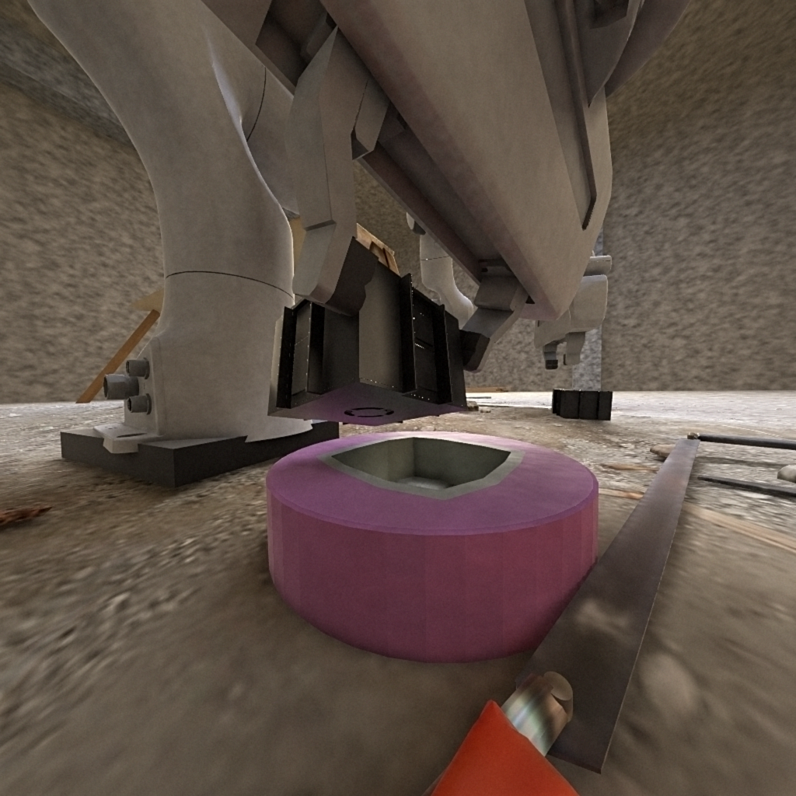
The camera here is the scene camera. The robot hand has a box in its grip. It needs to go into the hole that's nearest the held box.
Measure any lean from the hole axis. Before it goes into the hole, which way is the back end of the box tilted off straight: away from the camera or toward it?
The back end is tilted 16.1° away from the camera.

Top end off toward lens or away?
away

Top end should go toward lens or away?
toward

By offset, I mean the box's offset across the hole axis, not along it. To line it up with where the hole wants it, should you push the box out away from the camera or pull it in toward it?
Push out

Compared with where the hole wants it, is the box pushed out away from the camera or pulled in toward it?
Pulled in

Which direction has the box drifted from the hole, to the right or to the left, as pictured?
It has drifted to the left.
